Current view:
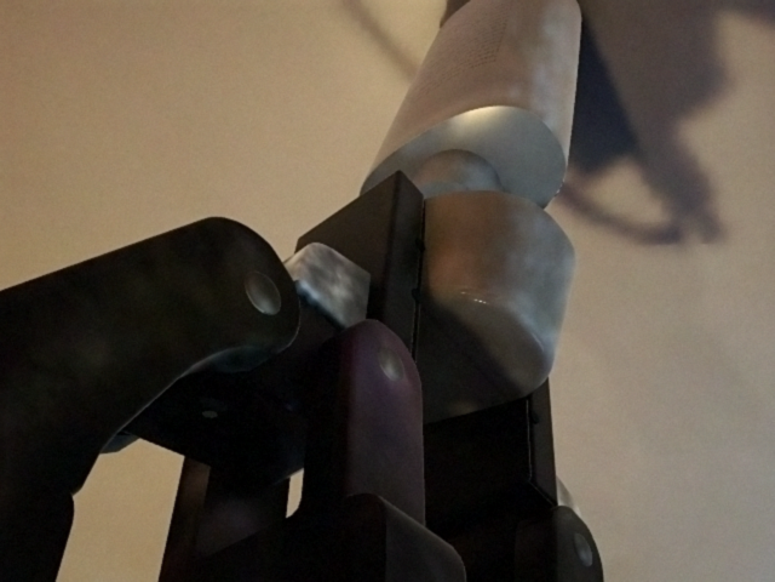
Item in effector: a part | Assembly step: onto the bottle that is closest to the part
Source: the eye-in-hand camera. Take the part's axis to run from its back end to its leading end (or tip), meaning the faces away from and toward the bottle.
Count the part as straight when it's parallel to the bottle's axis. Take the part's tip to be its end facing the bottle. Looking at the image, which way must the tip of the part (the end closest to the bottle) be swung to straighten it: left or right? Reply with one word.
left

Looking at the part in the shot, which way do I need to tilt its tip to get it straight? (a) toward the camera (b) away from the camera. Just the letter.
b

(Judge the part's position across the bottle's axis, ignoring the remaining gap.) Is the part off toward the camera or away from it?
toward

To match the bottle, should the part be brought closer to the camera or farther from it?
Farther

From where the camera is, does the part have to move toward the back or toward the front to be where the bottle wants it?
back

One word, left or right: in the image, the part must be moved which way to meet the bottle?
left

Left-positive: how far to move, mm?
1.6 mm
